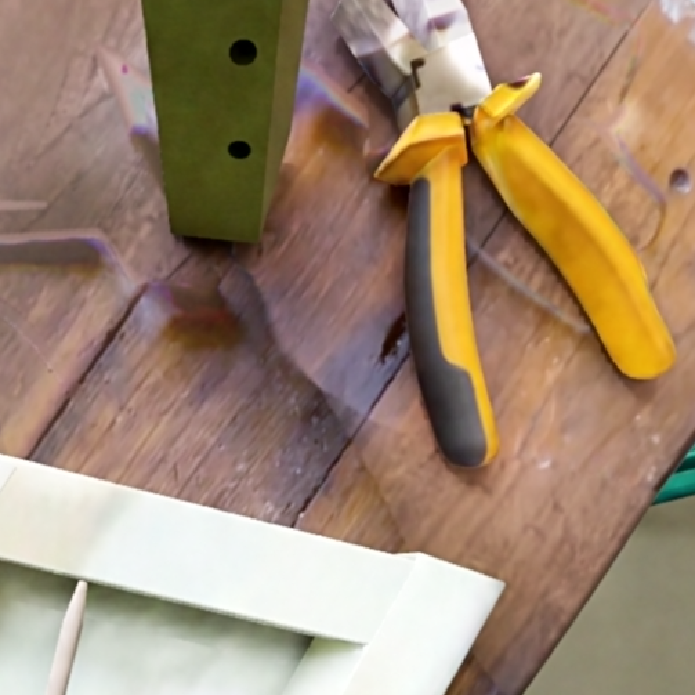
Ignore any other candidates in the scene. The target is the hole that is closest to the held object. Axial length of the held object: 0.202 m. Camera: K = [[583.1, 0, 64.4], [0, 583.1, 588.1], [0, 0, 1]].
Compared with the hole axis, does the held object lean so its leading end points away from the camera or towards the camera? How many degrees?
4 deg towards
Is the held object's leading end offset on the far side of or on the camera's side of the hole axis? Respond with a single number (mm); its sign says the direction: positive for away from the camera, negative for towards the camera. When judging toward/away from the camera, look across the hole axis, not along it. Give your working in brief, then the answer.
Leading end at (83, 581), hole at (243, 52)
Gap along the axis ≈ 150.9 mm
Pushed straight in, it lands at (236, 51)
Its miss has a component of 0.6 px away from the camera
Scale that way ≈ 3.52 px/mm
Offset = 0.6 / 3.52 = 0.2 mm
Answer: 0.2
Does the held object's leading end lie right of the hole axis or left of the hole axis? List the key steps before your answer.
Leading end at (83, 581), hole at (243, 52)
Gap along the axis ≈ 150.9 mm
Pushed straight in, it lands at (236, 51)
Its miss has a component of 6.7 px left
Scale that way ≈ 3.66 px/mm
Offset = 6.7 / 3.66 = 1.8 mm
Answer: Left
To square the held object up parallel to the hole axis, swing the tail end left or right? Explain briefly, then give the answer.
Leading end at (83, 581)
20 mm back along its center line: (66, 652)
If it were straight, that would be at (63, 651)
The difference has a component of 3.5 px right
At about 3.63 px/mm, that's 3.5 / 3.63 = 1.0 mm
Its tail end leans asin(1.0 / 20) = 3° that way, so its leading end points left
Answer: Left
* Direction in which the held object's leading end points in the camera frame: [0.23, -0.97, -0.07]
